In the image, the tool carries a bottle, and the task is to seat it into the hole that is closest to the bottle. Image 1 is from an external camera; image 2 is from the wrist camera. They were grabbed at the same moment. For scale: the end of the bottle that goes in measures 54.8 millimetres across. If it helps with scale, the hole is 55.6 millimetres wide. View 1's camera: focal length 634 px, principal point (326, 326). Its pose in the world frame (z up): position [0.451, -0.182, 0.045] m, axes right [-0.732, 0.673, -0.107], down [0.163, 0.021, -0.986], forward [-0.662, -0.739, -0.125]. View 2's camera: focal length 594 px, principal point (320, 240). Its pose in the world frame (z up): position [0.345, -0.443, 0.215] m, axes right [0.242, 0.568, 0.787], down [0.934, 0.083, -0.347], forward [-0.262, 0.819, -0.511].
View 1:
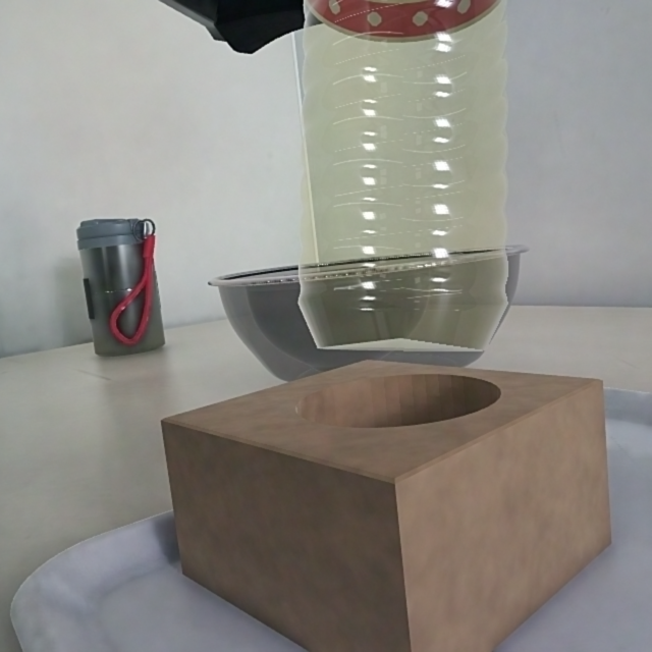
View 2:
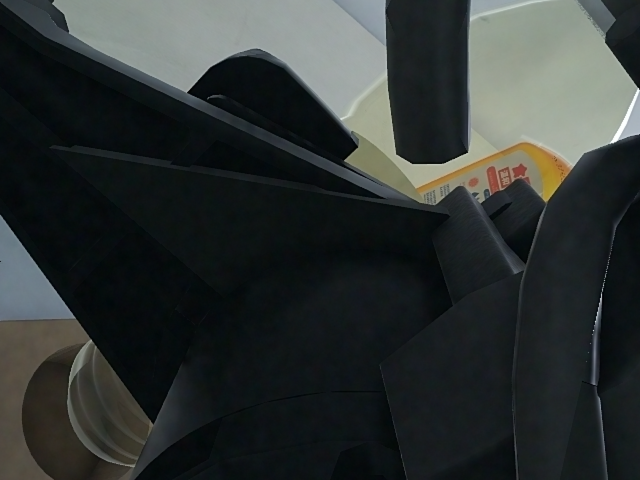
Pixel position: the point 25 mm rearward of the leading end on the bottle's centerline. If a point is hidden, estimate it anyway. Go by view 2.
(158, 379)
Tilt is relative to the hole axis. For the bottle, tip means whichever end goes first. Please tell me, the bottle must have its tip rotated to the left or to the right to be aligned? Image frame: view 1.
To the right.
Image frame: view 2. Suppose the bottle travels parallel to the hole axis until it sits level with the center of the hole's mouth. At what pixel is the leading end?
(101, 414)
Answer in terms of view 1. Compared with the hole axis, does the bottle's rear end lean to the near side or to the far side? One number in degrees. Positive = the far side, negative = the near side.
11
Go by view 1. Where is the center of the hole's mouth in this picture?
(396, 397)
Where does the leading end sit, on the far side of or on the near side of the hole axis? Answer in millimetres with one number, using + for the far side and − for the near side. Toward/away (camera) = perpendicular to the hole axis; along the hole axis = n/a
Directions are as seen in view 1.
-3.7
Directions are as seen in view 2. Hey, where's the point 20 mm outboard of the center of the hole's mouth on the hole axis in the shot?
(123, 402)
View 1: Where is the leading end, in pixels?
(400, 349)
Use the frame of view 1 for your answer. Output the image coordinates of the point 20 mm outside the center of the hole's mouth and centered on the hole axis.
(389, 325)
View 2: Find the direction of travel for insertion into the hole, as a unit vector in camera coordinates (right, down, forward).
[-0.79, 0.35, 0.51]
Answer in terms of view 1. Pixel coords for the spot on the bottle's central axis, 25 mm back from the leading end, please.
(401, 256)
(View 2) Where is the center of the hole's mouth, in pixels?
(91, 412)
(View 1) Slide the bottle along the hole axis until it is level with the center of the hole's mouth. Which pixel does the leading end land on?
(405, 399)
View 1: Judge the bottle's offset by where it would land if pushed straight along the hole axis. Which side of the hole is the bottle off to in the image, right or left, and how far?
Right, 2.3 mm
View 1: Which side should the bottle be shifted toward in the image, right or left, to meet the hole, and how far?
Left, 2.3 mm
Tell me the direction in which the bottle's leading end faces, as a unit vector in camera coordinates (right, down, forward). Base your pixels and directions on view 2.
[-0.69, 0.54, 0.48]
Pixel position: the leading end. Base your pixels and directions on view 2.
(122, 407)
